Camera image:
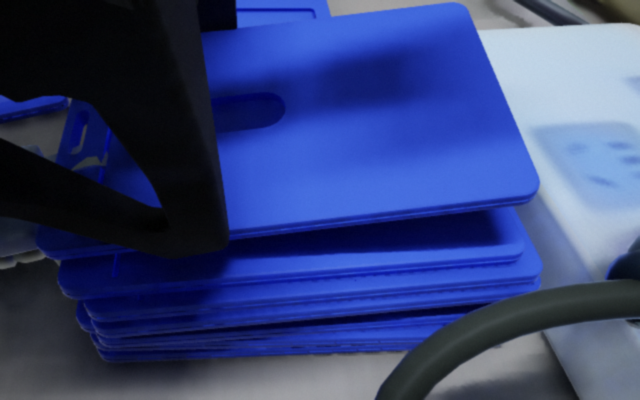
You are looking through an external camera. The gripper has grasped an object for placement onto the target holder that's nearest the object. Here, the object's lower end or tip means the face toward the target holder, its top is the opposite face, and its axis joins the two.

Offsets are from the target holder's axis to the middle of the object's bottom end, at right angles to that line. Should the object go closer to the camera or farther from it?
Closer
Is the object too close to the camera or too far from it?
Too far
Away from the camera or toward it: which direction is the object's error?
Away from the camera.
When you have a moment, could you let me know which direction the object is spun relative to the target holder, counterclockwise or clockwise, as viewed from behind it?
Clockwise
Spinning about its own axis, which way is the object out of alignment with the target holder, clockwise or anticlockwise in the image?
It's out clockwise.
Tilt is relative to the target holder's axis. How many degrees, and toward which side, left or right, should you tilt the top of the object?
8 degrees, right
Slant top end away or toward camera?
away
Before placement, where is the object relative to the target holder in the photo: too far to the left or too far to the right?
It's too far to the left.
